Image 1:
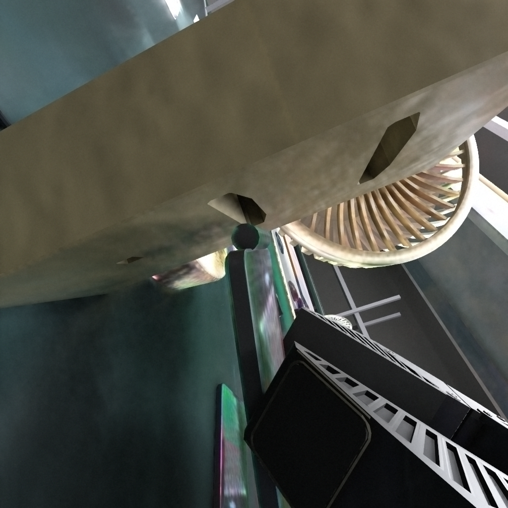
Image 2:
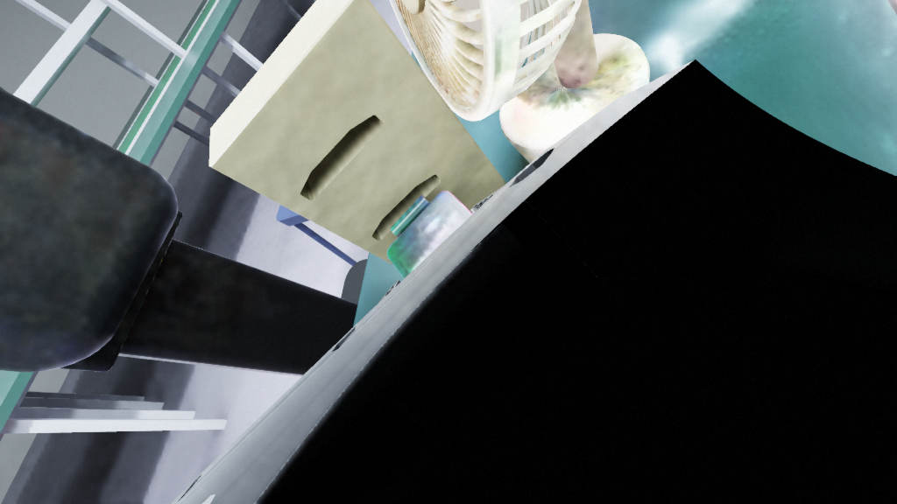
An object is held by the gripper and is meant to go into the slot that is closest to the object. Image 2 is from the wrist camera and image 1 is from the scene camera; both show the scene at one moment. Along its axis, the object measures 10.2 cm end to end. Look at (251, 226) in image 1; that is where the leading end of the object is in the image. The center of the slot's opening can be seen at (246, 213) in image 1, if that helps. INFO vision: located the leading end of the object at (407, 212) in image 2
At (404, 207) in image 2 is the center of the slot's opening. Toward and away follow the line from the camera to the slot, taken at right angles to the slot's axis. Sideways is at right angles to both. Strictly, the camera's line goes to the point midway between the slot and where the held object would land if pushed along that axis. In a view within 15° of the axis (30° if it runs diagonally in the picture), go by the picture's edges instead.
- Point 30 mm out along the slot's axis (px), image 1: (275, 294)
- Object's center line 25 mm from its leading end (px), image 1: (261, 297)
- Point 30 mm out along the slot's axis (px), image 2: (424, 240)
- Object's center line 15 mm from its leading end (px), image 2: (422, 229)
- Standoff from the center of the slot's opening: 5.0 mm
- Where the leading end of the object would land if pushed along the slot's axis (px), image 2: (404, 207)
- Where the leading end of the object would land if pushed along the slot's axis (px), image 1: (246, 212)

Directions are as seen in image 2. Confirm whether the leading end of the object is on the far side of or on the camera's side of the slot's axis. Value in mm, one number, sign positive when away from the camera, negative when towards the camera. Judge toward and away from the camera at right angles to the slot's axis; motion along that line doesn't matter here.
-0.2

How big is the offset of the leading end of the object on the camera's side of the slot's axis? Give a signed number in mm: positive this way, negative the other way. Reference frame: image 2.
+0.2

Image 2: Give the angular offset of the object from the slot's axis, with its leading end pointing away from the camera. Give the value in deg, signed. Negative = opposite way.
-11

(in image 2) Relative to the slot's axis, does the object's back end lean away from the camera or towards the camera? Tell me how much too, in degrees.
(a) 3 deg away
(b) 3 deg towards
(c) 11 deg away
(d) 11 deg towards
c

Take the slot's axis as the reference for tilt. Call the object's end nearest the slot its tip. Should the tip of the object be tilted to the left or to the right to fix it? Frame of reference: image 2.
The tip should be tilted to the right.

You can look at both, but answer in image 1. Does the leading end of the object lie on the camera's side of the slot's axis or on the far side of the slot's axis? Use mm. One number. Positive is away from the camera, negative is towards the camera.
+0.1
